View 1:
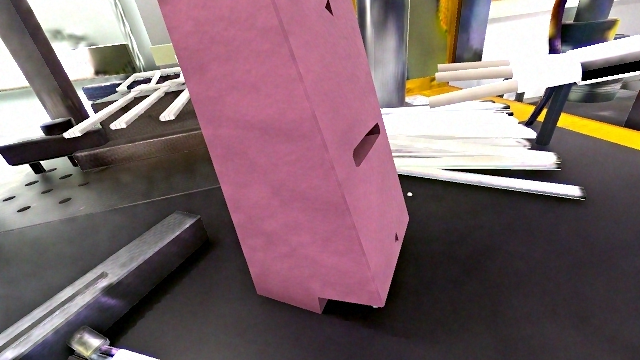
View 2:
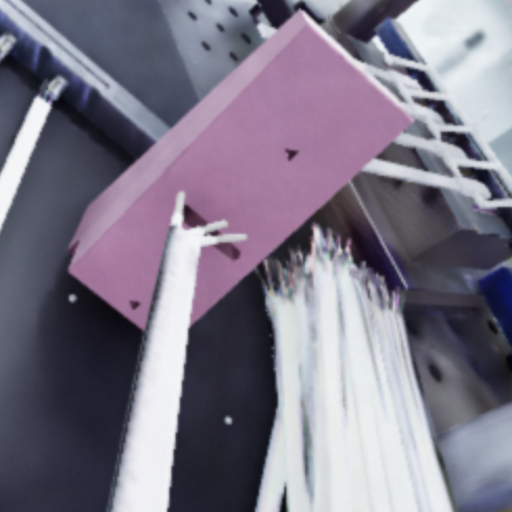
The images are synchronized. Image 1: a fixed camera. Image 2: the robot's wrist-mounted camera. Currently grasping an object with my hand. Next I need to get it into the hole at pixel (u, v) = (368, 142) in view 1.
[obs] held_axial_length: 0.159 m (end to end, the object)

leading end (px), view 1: (434,84)
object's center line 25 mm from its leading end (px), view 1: (603,43)
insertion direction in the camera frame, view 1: [-0.84, 0.10, 0.53]
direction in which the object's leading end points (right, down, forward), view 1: [-0.85, 0.07, 0.52]
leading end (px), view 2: (212,216)
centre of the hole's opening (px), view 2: (208,232)
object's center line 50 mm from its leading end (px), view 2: (204,329)
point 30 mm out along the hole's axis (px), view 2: (206,285)
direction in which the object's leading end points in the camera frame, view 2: [0.10, -0.36, 0.93]
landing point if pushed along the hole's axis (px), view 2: (213,184)
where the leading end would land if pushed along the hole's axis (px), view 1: (342,108)
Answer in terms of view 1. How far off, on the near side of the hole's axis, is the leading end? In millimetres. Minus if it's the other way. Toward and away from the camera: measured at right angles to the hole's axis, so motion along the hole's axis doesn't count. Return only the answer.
13.0
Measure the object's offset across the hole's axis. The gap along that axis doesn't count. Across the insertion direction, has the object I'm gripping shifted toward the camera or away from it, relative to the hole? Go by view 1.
It has shifted toward the camera.
